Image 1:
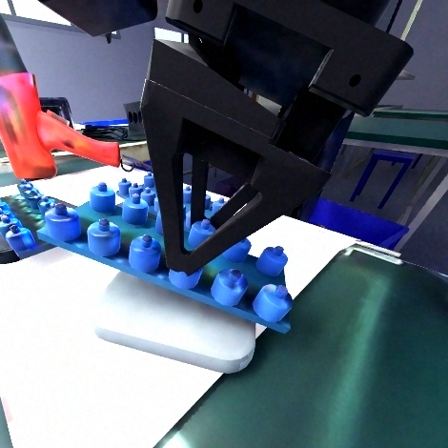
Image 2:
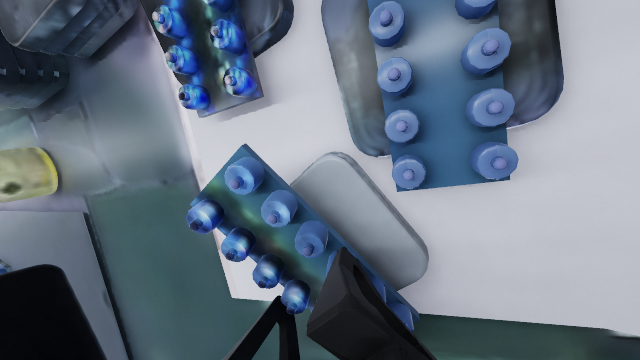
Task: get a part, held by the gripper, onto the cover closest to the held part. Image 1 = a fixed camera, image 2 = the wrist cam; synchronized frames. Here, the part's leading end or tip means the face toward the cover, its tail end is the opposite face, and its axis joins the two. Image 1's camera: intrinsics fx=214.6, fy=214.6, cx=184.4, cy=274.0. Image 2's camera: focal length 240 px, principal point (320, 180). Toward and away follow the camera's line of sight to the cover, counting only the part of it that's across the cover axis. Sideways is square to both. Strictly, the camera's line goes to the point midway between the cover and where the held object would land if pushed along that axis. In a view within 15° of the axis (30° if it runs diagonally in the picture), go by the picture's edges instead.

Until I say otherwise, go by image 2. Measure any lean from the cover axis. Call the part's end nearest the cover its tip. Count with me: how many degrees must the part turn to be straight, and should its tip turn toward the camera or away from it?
4 degrees, away from the camera.
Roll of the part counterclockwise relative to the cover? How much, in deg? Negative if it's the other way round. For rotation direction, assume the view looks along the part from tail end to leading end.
-1
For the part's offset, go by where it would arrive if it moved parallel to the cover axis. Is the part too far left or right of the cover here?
left
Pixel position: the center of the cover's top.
(328, 247)
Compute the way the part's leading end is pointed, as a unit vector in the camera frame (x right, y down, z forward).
[0.18, -0.39, 0.90]
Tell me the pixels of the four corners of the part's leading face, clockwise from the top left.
(246, 142), (418, 312), (353, 340), (195, 200)
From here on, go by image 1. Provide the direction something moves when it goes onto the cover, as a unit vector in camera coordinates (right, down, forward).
[-0.01, 0.76, 0.65]
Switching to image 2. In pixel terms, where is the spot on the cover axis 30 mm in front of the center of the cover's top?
(315, 268)
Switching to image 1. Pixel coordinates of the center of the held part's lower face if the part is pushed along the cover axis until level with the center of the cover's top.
(173, 282)
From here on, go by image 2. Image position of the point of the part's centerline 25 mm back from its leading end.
(298, 284)
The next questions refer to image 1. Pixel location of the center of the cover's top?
(184, 281)
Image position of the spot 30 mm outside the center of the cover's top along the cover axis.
(184, 250)
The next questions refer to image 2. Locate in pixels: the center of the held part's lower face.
(307, 256)
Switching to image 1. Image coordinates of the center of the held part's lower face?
(172, 257)
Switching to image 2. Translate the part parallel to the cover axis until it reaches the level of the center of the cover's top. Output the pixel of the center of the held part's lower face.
(319, 241)
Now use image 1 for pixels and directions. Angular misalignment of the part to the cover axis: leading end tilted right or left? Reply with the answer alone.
left
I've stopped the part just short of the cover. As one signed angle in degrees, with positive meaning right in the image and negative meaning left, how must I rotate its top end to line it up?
-12°
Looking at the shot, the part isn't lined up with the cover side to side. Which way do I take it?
Right
